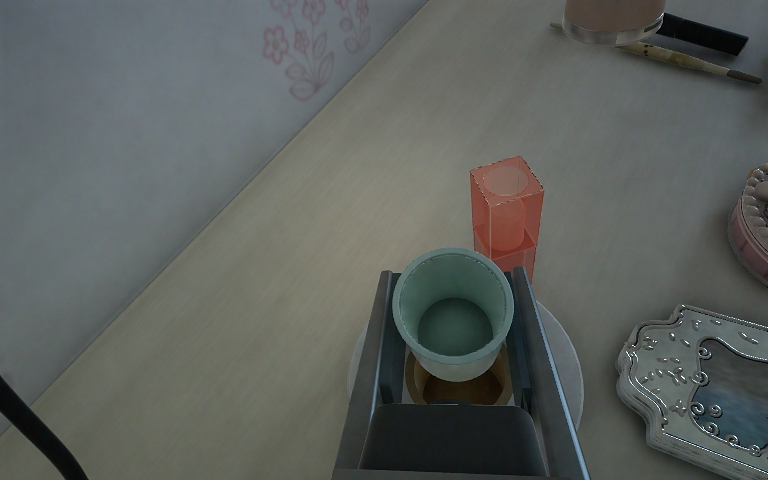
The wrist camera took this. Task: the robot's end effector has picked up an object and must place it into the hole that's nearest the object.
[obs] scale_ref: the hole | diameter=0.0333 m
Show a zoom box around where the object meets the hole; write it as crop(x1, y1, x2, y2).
crop(230, 130, 580, 480)
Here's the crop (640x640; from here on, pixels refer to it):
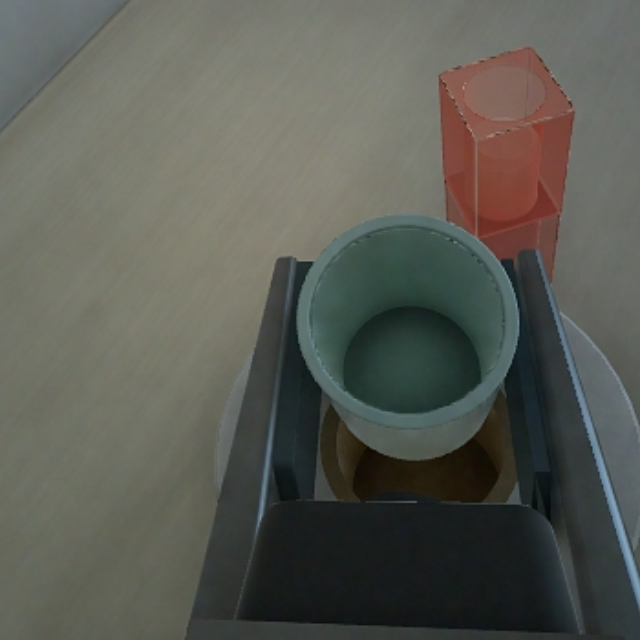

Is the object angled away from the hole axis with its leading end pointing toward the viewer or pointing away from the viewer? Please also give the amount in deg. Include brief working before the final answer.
If it were straight, the object would be seen about 26° from end-on
It's seen about 11° from end-on
Its tail end leans 26 - 11 = 15° toward the viewer, so its leading end points away from the viewer
So: away, 15 degrees

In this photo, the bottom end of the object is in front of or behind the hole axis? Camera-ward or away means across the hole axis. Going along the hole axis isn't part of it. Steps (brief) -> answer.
Leading end at (411,376), hole at (418,440)
Gap along the axis ≈ 9.2 mm
Pushed straight in, it lands at (414,396)
Its miss has a component of 44.7 px away from the viewer
Scale that way ≈ 4.66 px/mm
Offset = 44.7 / 4.66 = 9.6 mm
So: behind
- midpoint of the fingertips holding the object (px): (407,298)
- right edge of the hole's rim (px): (502,432)
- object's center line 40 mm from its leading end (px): (406,328)
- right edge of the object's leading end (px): (494,367)
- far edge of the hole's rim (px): (408,365)
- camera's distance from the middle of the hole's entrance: 17.5 cm
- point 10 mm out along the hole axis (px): (415,420)
